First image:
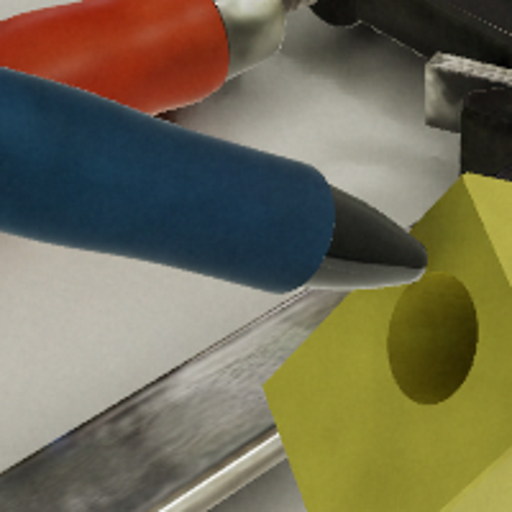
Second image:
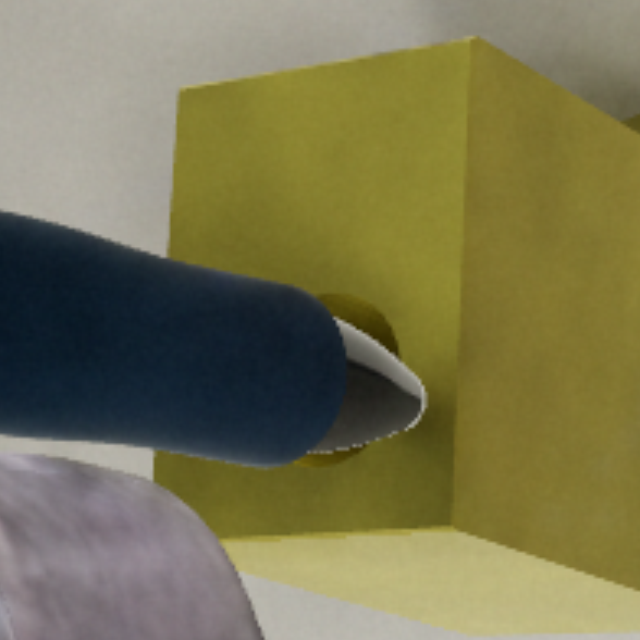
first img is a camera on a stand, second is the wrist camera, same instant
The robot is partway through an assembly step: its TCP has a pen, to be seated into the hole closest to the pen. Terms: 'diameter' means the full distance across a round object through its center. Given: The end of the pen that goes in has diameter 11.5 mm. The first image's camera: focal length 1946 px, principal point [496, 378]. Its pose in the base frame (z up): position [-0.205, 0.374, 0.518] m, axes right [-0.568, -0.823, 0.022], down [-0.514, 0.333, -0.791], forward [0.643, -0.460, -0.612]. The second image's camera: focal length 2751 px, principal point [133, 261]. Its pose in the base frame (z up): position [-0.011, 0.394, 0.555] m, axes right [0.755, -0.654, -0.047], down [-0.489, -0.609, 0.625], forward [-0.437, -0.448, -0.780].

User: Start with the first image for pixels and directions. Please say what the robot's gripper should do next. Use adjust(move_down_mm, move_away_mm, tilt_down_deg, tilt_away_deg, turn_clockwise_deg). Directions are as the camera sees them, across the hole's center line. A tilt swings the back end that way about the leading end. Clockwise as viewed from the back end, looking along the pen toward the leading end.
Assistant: adjust(6.5, -2.9, 4, 4, 0)
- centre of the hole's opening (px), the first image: [431, 338]
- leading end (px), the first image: [413, 262]
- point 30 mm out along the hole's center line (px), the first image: [153, 303]
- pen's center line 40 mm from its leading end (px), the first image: [52, 162]
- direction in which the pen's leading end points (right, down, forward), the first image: [0.65, 0.15, 0.74]
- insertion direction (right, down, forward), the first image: [0.72, 0.08, 0.69]
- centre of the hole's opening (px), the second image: [324, 379]
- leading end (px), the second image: [401, 401]
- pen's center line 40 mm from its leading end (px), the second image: [23, 325]
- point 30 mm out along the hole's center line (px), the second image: [50, 273]
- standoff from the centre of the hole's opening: 1 mm
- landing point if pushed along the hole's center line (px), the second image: [408, 403]
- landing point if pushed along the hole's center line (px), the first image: [420, 263]

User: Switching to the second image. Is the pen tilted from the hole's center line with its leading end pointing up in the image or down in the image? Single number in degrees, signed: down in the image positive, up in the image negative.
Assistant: -5

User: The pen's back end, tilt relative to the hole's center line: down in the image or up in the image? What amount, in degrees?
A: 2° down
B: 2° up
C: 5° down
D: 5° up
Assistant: C
